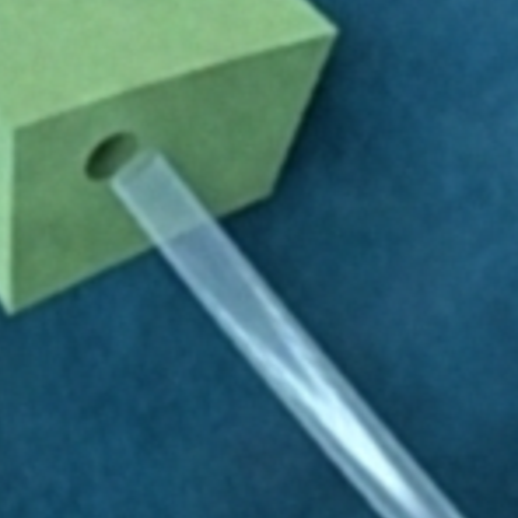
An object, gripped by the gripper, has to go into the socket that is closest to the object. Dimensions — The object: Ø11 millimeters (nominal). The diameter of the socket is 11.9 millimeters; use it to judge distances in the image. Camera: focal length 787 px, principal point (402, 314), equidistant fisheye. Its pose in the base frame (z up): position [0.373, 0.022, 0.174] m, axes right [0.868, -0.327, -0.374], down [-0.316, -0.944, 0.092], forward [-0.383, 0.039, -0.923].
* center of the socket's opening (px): (111, 156)
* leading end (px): (134, 168)
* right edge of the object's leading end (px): (157, 149)
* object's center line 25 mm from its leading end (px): (214, 269)
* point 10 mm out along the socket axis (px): (140, 191)
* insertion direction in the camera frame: [-0.66, -0.72, 0.20]
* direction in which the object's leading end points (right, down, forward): [-0.64, -0.77, -0.03]
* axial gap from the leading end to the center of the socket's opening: 3.1 mm

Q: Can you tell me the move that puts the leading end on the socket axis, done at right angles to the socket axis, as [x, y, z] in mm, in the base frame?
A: [-0.1, -0.1, 3.9]

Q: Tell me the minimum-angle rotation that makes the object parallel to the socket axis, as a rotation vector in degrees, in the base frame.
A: [-10, -5, 7]

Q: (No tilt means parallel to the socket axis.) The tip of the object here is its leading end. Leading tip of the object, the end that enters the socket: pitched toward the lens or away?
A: Toward the lens

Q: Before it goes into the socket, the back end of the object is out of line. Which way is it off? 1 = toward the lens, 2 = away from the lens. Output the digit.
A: 2

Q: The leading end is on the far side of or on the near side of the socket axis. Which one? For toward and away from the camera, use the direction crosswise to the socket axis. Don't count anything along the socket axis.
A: far side

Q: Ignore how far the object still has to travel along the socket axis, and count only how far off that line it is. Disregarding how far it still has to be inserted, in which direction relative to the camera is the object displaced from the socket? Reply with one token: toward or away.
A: away
